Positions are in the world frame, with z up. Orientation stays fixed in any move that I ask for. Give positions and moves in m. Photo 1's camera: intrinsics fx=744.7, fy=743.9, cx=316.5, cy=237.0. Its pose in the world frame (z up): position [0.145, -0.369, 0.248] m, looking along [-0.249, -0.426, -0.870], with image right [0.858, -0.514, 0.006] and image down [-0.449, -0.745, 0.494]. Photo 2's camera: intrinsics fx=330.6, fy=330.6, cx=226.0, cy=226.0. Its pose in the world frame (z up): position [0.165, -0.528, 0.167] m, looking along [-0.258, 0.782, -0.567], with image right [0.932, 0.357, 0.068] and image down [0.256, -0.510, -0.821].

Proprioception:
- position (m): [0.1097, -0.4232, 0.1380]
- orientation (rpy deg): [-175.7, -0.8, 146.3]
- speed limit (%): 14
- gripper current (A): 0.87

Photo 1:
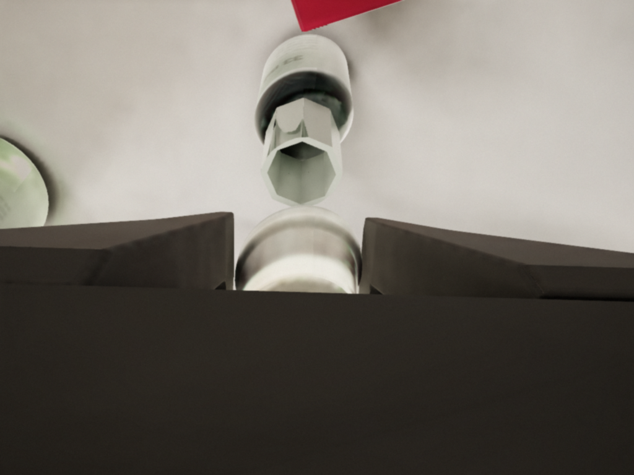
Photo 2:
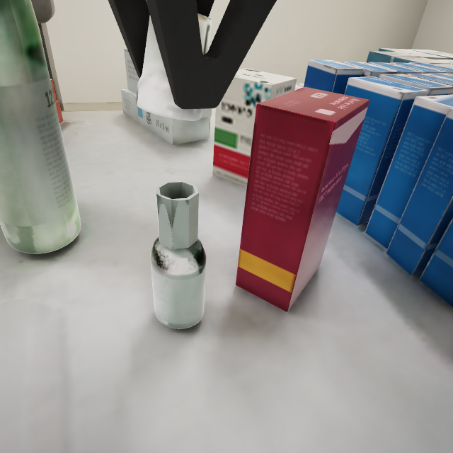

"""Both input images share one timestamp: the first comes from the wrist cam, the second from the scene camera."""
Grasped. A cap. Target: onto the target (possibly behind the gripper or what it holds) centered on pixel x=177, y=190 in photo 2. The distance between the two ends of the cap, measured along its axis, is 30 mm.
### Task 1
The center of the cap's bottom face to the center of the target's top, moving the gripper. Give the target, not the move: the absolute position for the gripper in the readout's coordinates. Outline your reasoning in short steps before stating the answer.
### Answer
Now at [0.1097, -0.4232, 0.1380]
Move by [0.0015, 0.0022, -0.0308]
x: 0.1097 + 0.0015 = 0.1112
y: -0.4232 + 0.0022 = -0.4210
z: 0.1380 - 0.0308 = 0.1072
Answer: [0.1112, -0.4210, 0.1072]
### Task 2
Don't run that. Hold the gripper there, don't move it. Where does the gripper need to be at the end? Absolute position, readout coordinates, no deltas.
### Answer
[0.1097, -0.4232, 0.1380]
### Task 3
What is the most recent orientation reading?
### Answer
[-175.7, -0.8, 146.3]
